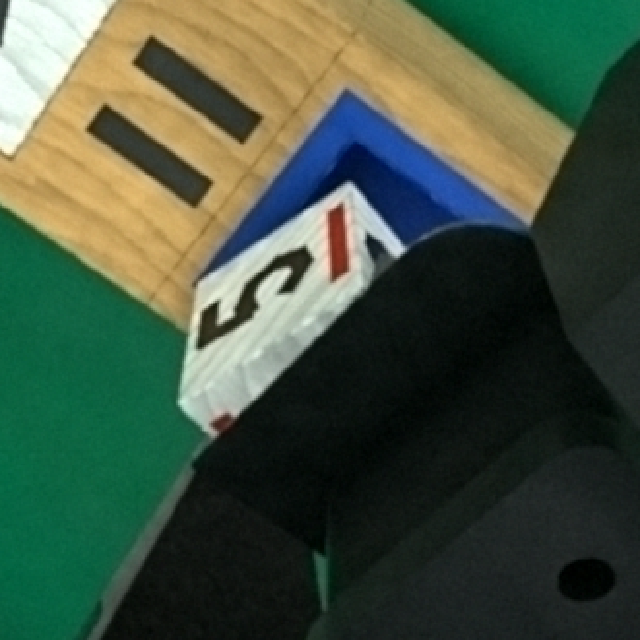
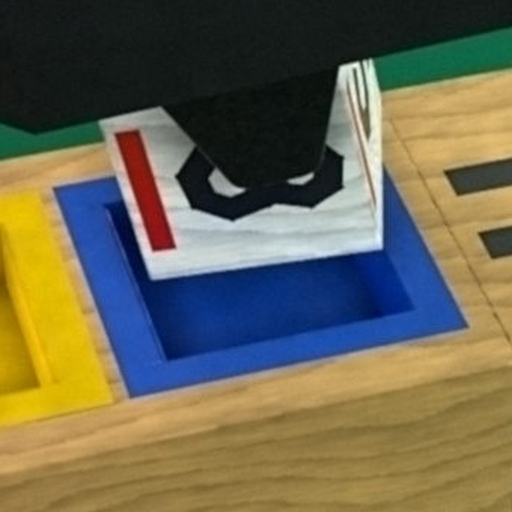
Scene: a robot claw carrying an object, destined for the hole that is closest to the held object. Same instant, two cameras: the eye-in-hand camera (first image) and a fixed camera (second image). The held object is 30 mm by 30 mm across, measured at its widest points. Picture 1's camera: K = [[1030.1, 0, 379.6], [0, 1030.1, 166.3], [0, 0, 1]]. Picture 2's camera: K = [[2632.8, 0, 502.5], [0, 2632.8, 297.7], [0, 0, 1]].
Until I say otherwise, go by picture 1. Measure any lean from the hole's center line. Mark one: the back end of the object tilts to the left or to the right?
right
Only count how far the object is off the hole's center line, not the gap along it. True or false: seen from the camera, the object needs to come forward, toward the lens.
True
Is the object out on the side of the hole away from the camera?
Yes
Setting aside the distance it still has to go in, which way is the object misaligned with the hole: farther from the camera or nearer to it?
Farther
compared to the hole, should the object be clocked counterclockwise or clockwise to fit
counterclockwise
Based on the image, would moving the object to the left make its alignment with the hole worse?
Yes
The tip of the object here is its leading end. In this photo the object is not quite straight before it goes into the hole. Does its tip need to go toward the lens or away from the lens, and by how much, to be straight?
Away from the lens, 4°
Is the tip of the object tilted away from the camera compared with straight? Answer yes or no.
no
